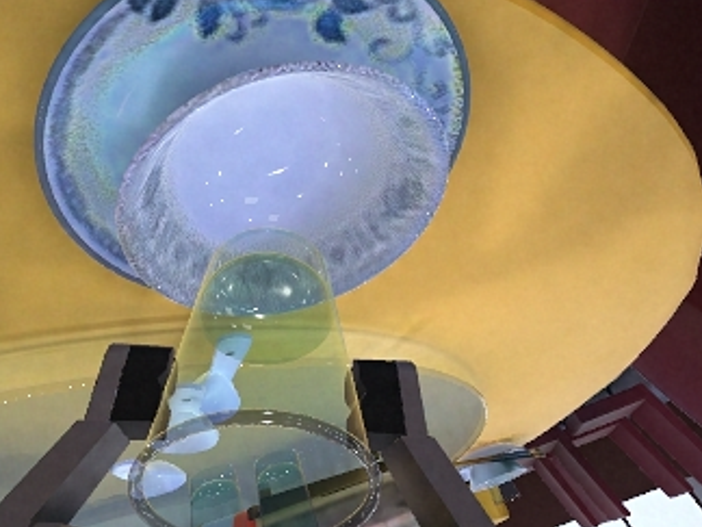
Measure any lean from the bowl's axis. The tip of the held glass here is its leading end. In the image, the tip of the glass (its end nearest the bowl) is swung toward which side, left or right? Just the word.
right

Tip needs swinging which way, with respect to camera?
Toward the camera.

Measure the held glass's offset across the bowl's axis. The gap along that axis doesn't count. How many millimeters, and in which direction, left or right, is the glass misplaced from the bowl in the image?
15 mm, left

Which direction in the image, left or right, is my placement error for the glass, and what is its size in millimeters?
Left, 15 mm

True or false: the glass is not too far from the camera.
False

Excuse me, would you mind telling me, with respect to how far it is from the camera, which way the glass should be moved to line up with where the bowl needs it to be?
Nearer the camera
